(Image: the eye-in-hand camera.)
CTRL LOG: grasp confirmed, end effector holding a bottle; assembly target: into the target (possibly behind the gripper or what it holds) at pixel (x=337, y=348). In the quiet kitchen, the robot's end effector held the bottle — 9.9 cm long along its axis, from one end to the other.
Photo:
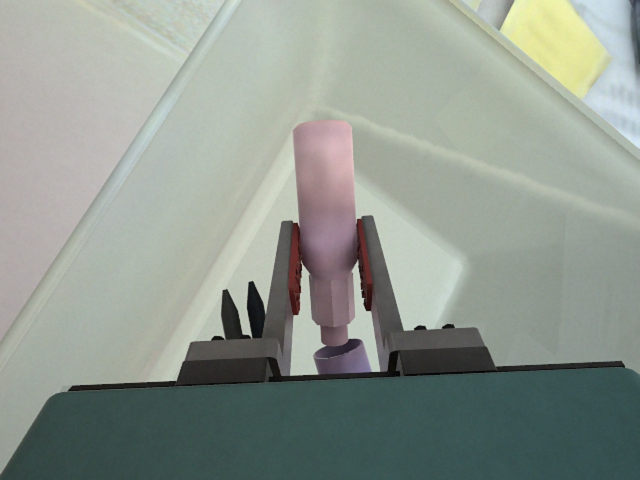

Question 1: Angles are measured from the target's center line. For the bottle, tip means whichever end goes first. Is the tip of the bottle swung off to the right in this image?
No.
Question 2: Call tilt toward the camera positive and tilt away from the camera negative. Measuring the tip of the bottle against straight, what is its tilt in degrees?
-13°
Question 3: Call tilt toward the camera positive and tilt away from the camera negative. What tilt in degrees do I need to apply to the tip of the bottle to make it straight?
+13°
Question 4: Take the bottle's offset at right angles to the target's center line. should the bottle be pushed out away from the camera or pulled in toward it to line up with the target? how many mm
pushed out away from the camera, 5 mm
